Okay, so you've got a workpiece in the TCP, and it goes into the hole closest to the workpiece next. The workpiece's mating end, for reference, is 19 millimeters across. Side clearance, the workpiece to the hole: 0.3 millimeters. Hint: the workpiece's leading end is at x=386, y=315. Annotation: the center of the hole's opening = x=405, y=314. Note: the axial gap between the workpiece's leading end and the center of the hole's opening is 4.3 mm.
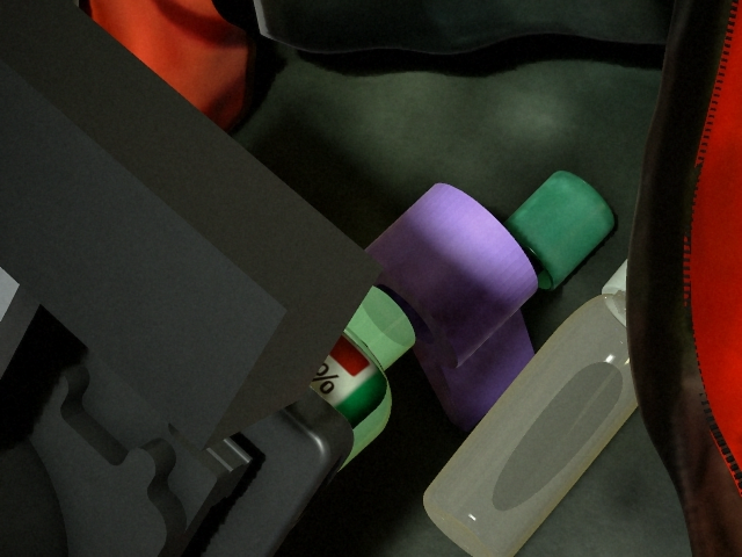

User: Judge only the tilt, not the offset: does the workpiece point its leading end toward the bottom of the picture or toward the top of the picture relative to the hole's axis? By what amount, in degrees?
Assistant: 2 degrees down
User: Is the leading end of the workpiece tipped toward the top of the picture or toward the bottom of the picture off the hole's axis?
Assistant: Down
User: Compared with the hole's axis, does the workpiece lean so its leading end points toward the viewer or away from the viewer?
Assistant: Away
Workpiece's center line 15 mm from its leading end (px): x=343, y=354
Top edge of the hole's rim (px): x=377, y=284
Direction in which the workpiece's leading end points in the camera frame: [0.70, -0.60, 0.38]
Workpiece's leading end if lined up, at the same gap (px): x=392, y=326
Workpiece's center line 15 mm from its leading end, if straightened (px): x=342, y=357
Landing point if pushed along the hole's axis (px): x=399, y=303
